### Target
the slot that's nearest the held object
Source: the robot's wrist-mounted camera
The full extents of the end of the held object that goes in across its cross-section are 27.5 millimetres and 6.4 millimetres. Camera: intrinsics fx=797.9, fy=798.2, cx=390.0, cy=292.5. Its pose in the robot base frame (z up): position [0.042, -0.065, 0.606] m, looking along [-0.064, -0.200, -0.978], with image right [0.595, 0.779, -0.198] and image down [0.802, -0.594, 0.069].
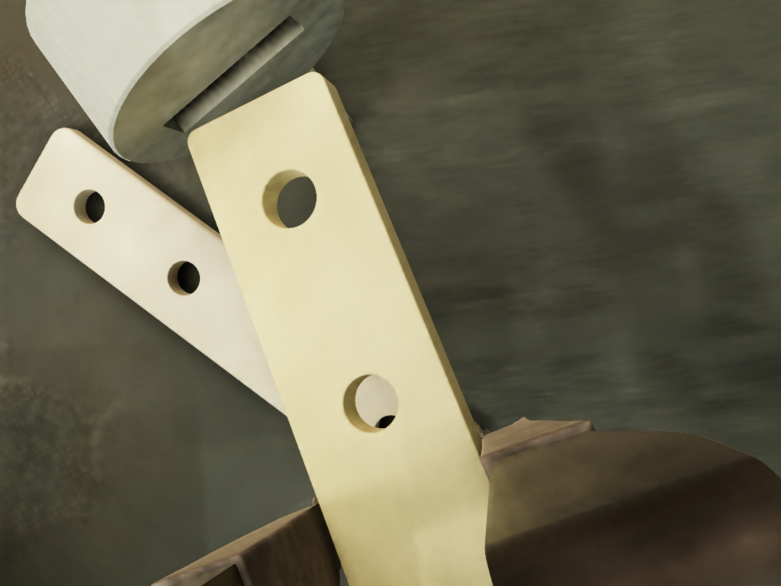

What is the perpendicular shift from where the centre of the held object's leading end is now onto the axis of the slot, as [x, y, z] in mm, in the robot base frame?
[0.0, -0.8, -3.9]

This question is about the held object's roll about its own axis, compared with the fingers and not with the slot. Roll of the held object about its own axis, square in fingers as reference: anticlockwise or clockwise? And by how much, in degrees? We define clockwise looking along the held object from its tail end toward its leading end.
3 degrees anticlockwise

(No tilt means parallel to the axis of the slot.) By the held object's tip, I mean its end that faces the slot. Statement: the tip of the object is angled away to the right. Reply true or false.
true

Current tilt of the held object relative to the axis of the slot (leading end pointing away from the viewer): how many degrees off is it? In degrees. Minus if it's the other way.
6

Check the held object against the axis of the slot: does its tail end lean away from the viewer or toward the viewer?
Toward

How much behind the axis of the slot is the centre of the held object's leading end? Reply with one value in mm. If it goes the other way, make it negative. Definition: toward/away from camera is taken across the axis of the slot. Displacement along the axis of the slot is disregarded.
-4.0

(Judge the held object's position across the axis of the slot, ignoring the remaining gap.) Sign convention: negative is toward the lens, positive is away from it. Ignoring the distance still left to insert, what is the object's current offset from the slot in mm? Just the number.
-4.0

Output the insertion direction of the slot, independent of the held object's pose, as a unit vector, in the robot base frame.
[-1.00, 0.00, 0.00]

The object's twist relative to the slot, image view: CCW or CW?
CCW

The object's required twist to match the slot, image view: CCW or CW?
CW

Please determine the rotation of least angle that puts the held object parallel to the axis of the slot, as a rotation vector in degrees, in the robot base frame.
[0, 8, 13]

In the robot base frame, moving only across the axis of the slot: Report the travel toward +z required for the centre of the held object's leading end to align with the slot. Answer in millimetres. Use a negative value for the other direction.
-3.9

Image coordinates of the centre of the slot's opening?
(234, 77)

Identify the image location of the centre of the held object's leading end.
(256, 105)

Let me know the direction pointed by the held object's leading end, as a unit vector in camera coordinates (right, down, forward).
[-0.36, -0.92, 0.16]

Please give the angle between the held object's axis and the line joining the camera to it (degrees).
65

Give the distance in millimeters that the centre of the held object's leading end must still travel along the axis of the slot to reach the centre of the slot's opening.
8.0 mm

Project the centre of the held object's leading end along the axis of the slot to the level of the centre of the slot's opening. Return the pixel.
(229, 69)
